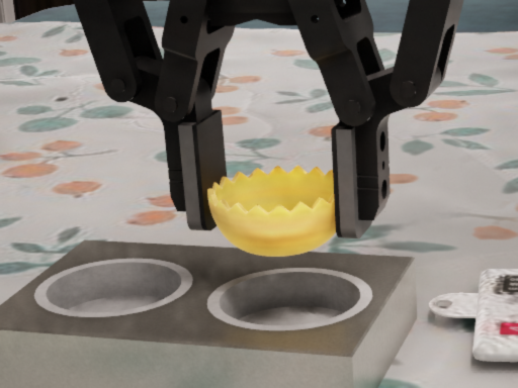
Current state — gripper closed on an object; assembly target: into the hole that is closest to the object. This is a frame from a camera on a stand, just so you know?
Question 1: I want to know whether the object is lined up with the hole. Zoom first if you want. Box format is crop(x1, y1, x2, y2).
crop(150, 150, 380, 380)
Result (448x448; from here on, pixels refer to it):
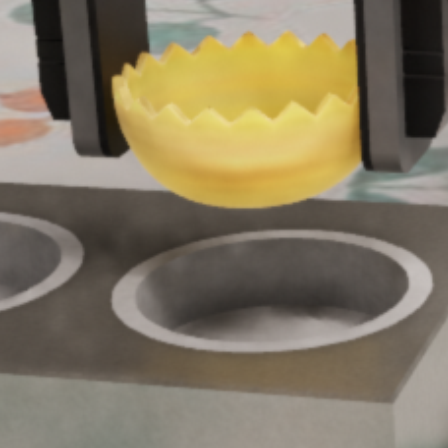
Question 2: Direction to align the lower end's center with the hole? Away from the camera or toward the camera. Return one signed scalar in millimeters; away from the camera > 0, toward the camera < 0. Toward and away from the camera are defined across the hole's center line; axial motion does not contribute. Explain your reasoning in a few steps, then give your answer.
Lower end at (257, 186), hole at (271, 287)
Gap along the axis ≈ 14.9 mm
Pushed straight in, it lands at (262, 266)
Its miss has a component of 21.1 px away from the camera
Scale that way ≈ 2.15 px/mm
Offset = 21.1 / 2.15 = 9.8 mm
Answer: -9.8
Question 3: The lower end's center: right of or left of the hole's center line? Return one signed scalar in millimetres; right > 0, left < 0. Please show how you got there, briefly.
Lower end at (257, 186), hole at (271, 287)
Gap along the axis ≈ 14.9 mm
Pushed straight in, it lands at (262, 266)
Its miss has a component of 7.4 px left
Scale that way ≈ 5.78 px/mm
Offset = 7.4 / 5.78 = 1.3 mm
Answer: -1.3
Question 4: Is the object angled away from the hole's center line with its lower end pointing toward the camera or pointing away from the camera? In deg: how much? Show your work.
If it were straight, the object would be seen about 70° from end-on
It's seen about 71° from end-on
Its upper end leans 71 - 70 = 1° away from the camera, so its lower end points toward the camera
Answer: toward, 1°
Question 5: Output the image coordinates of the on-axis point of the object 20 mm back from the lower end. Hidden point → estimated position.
(250, 76)
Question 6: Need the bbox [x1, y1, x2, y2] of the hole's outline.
[134, 237, 408, 342]
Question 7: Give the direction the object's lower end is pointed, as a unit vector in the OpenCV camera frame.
[0.07, 0.95, 0.29]
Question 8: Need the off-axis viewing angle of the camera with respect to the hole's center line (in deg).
68°
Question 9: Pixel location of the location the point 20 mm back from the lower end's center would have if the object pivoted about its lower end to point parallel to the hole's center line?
(250, 76)
